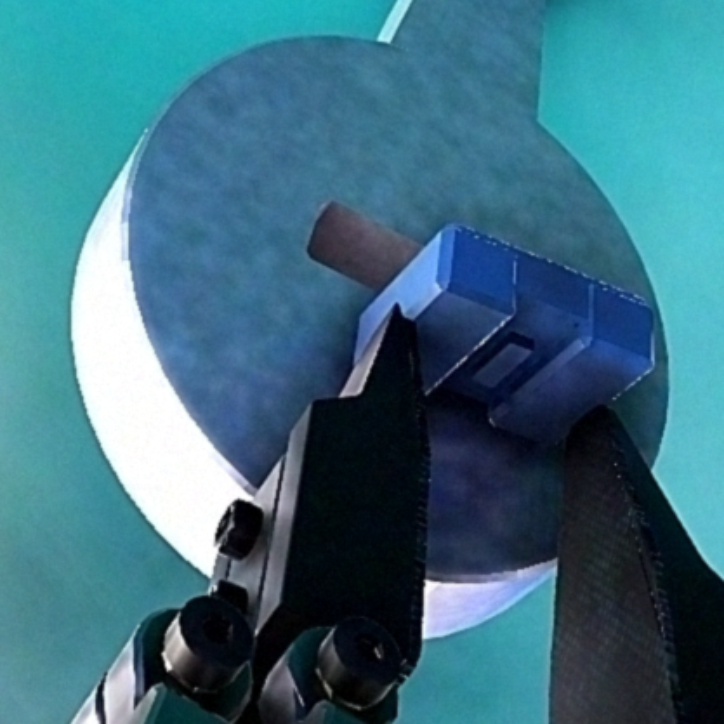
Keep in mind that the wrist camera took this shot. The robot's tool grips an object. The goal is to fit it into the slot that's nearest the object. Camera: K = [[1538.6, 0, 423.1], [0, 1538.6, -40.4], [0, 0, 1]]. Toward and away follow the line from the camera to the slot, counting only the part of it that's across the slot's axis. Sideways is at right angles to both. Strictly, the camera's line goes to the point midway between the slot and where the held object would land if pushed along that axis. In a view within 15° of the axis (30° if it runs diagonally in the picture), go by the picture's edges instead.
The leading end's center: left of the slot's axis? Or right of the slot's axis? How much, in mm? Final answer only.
13.2 mm right

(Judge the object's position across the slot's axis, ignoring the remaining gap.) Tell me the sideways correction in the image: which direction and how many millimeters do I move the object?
Left, 13.2 mm

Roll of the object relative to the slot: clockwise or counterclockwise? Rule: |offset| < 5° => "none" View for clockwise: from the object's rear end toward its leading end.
Counterclockwise

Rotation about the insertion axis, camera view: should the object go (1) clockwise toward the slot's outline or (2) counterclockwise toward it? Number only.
1

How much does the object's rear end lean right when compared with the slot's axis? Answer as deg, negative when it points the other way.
1.5

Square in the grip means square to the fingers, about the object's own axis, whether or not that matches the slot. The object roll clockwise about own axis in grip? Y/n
No

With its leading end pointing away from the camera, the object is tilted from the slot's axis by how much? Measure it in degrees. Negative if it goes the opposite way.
0.2

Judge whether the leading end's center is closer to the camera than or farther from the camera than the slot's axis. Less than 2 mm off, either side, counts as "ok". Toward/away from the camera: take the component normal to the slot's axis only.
Closer

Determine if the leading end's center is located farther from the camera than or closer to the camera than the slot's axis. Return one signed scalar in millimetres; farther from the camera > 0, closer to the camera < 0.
-8.4

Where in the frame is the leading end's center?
x=456, y=380

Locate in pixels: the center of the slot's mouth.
x=414, y=275

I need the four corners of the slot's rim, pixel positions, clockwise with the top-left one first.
x=324, y=195, x=517, y=293, x=505, y=356, x=304, y=255

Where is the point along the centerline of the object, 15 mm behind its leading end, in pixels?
x=515, y=326

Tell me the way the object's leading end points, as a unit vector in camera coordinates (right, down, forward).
[-0.47, 0.61, 0.64]

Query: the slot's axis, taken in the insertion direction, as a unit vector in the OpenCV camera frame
[-0.45, 0.63, 0.63]

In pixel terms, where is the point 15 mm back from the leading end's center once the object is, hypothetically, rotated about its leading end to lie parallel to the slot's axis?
x=513, y=324

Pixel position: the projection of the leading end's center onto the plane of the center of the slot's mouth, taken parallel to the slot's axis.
x=452, y=384
